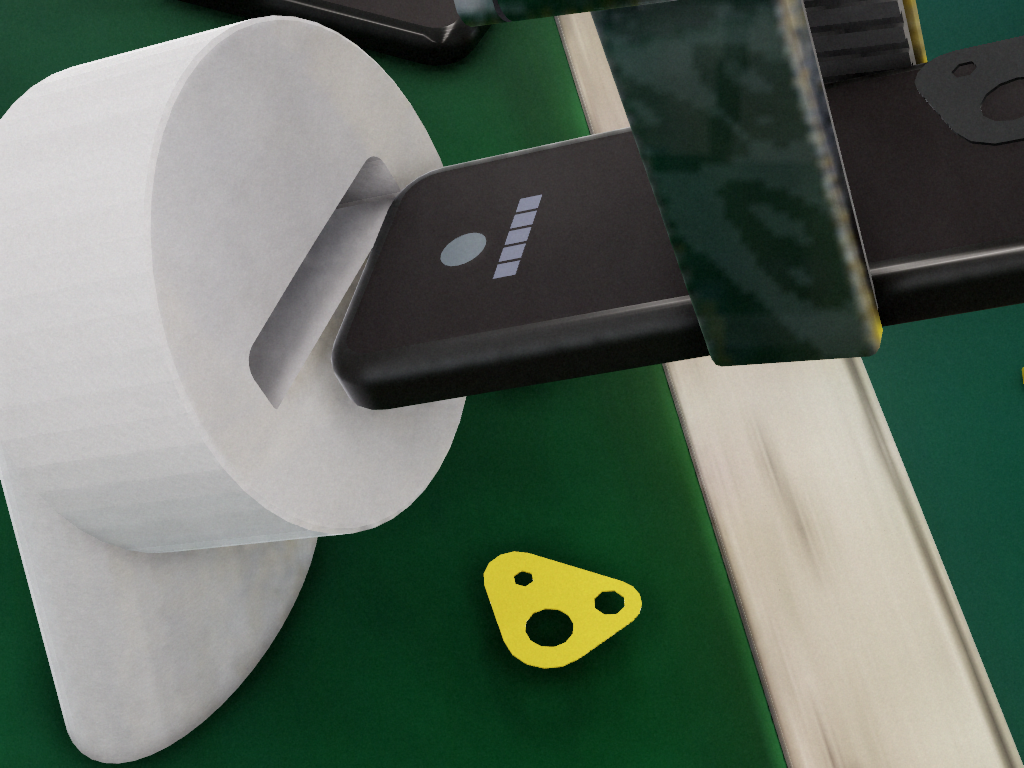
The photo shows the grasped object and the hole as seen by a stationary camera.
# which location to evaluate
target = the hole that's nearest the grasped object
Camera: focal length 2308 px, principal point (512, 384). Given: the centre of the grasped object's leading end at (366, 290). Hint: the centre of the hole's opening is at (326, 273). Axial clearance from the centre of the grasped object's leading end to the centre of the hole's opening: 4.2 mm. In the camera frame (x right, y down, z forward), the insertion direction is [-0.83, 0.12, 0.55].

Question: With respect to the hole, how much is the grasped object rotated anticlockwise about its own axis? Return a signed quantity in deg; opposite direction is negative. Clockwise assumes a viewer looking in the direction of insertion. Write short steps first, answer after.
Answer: Across its leading end, its midline runs from (355, 272) to (377, 309)
Matched to the hole, that would run from (355, 271) to (377, 309)
So it's rolled about 2° anticlockwise
Final answer: +2

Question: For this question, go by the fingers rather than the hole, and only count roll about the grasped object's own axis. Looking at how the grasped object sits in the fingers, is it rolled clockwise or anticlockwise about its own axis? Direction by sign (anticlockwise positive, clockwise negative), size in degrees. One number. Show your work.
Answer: Across its leading end, its midline runs from (355, 272) to (377, 309)
Square in the fingers, that would run from (355, 271) to (377, 309)
So it's rolled about 1° anticlockwise
Final answer: +1

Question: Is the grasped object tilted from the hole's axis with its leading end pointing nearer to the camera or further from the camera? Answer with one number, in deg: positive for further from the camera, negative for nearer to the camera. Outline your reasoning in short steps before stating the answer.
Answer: If it were straight, the grasped object would be seen about 53° from end-on
It's seen about 62° from end-on
Its rear end leans 62 - 53 = 9° further from the camera, so its leading end points nearer to the camera
Final answer: -9

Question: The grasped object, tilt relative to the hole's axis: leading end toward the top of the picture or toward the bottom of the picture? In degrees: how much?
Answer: 1° down

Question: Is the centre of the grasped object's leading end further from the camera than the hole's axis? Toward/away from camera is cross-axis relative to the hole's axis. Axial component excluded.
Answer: yes

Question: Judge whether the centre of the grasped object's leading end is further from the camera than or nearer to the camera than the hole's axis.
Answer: further

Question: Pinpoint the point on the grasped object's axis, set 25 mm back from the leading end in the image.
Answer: (518, 261)

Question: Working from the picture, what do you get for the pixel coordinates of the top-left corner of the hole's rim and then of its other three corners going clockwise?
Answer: (373, 145), (403, 194), (276, 411), (241, 361)

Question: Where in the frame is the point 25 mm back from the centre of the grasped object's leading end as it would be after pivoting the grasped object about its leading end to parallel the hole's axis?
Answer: (506, 266)

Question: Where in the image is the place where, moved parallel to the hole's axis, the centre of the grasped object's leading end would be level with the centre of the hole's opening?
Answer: (343, 294)

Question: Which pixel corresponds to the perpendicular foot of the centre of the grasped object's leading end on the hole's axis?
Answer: (349, 269)
